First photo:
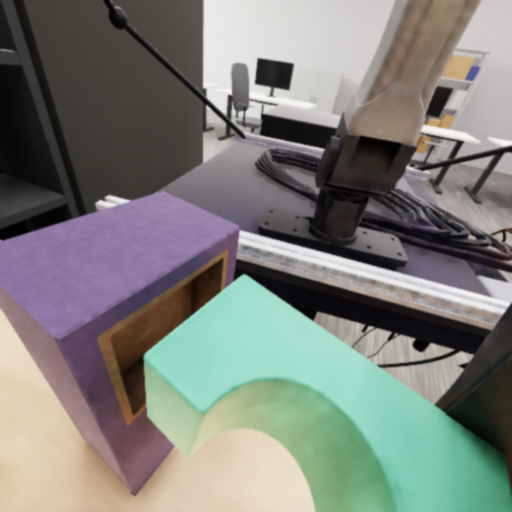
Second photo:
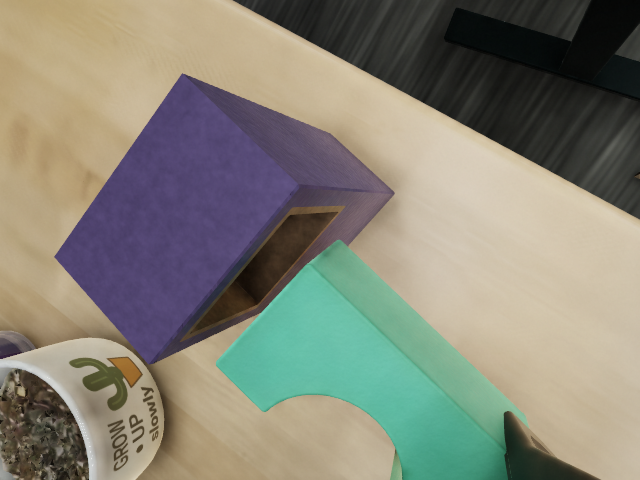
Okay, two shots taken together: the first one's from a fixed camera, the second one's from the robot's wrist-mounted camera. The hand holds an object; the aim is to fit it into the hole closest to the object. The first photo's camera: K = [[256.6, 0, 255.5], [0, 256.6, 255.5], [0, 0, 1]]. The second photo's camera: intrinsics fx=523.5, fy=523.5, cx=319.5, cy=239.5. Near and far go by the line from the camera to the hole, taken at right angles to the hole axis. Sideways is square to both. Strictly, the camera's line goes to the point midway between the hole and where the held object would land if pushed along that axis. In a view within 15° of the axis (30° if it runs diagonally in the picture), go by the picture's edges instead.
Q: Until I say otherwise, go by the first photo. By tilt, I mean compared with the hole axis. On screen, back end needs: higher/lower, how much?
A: Higher, 5°

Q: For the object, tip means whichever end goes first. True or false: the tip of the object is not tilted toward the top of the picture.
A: False

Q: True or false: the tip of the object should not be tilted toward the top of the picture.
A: True

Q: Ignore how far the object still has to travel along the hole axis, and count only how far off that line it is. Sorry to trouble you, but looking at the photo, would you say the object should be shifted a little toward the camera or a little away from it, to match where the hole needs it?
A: away

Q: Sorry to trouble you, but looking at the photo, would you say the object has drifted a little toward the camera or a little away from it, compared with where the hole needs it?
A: toward

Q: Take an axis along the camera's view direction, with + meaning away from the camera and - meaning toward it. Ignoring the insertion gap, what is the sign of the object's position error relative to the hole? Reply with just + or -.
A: -

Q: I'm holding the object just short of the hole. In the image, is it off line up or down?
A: up

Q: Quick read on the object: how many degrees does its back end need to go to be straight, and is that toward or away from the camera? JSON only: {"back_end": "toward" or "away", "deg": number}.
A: {"back_end": "toward", "deg": 6}

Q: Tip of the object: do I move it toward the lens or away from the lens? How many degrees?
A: Away from the lens, 6°

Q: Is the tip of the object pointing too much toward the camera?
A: Yes
